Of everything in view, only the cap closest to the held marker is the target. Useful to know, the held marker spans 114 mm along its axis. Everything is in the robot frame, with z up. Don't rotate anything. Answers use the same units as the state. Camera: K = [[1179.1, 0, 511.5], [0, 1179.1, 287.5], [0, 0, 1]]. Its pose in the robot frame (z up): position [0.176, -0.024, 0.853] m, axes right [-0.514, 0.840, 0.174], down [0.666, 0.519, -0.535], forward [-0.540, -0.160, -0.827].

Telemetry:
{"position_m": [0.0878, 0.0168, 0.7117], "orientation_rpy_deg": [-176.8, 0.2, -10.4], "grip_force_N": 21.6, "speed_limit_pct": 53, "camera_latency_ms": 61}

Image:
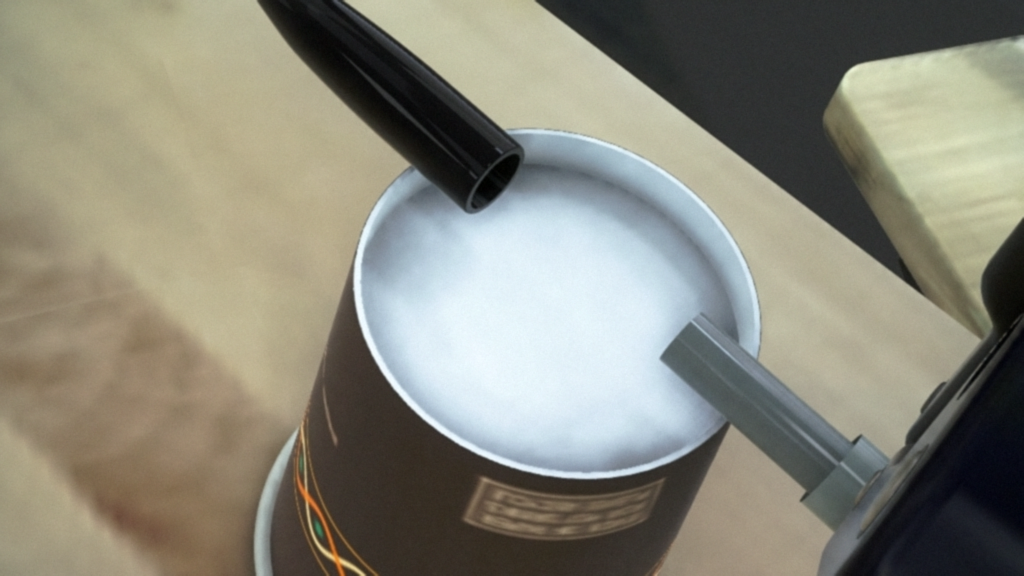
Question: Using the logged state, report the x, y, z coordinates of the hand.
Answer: [0.0878, 0.0168, 0.7117]
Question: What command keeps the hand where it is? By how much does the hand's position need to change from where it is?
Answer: [0.0000, 0.0000, 0.0000]
